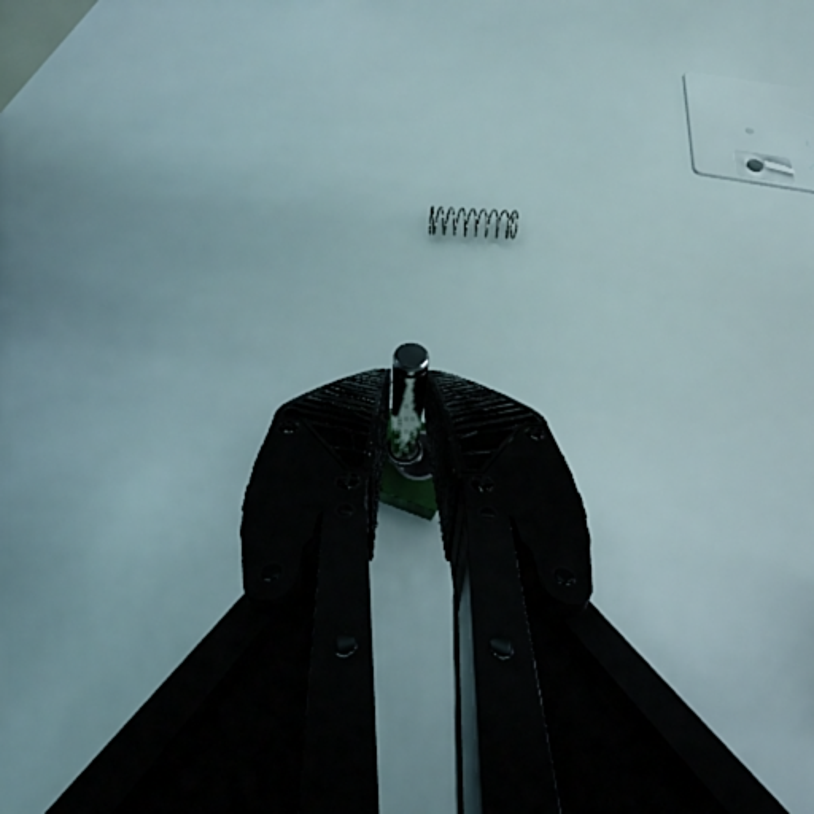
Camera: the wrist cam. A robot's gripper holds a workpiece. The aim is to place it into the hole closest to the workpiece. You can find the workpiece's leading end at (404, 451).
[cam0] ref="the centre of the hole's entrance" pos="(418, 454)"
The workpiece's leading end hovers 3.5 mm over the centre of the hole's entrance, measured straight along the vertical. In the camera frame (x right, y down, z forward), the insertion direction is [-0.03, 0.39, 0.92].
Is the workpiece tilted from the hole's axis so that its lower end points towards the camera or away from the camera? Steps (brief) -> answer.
If it were straight, the workpiece would be seen about 17° from end-on
It's seen about 29° from end-on
Its top leans 29 - 17 = 12° away from the camera, so its lower end points towards the camera
Answer: Towards
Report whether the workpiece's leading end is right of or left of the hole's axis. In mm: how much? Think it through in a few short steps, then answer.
Lower end at (404, 451), hole at (418, 454)
Gap along the axis ≈ 3.5 mm
Pushed straight in, it lands at (403, 453)
Its miss has a component of 14.3 px left
Scale that way ≈ 2.45 px/mm
Offset = 14.3 / 2.45 = 5.8 mm
Answer: 5.8 mm left
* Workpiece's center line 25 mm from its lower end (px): (406, 416)
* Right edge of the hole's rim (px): (440, 458)
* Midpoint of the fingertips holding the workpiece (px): (407, 380)
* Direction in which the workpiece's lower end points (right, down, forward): [-0.04, 0.57, 0.82]
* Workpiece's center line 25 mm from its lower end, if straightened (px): (406, 430)
